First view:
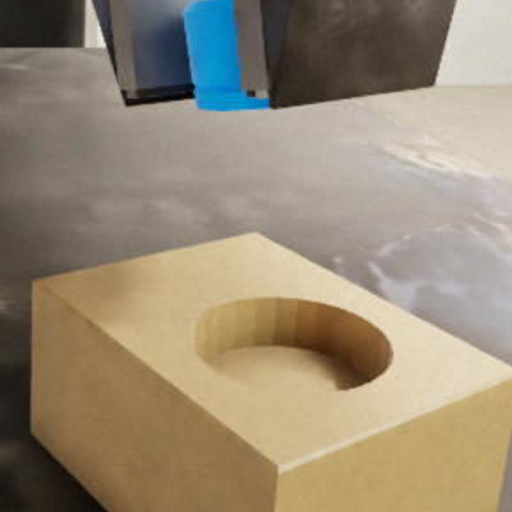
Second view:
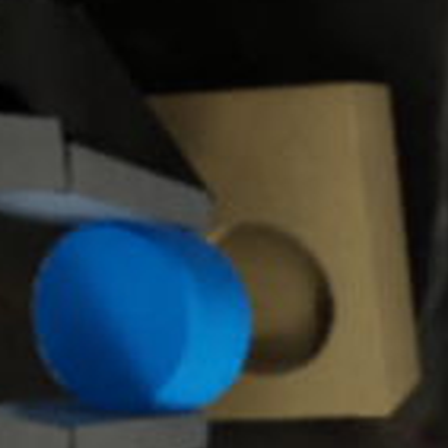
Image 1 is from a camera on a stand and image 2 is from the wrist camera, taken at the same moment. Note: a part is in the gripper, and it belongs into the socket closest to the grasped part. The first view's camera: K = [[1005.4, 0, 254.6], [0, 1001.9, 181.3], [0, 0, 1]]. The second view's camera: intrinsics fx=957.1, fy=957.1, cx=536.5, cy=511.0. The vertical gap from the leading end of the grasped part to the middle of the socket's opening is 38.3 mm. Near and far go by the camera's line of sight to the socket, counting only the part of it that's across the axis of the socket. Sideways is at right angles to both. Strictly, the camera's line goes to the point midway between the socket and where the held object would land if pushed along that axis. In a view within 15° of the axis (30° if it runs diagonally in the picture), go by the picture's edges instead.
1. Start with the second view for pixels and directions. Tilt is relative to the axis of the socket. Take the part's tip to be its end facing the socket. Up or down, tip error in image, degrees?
Down 15°
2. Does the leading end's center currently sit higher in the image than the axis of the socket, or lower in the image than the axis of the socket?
Higher
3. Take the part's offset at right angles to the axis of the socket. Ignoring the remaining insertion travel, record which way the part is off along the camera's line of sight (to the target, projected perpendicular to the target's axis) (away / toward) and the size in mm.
Toward, 1 mm
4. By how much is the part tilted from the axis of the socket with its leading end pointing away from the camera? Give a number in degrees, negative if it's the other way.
-1
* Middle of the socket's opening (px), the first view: (291, 340)
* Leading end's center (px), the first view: (299, 94)
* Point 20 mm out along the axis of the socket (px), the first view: (303, 219)
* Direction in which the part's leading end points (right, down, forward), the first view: [0.15, 0.97, 0.20]
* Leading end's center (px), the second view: (170, 320)
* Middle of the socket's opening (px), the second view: (258, 301)
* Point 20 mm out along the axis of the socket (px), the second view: (218, 321)
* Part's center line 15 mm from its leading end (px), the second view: (112, 318)
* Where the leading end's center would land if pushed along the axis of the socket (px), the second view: (256, 282)
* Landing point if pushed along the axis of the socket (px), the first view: (276, 330)
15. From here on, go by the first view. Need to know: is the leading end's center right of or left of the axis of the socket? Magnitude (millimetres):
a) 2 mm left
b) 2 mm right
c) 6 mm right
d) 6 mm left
a
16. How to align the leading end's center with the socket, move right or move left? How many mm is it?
Right, 2 mm
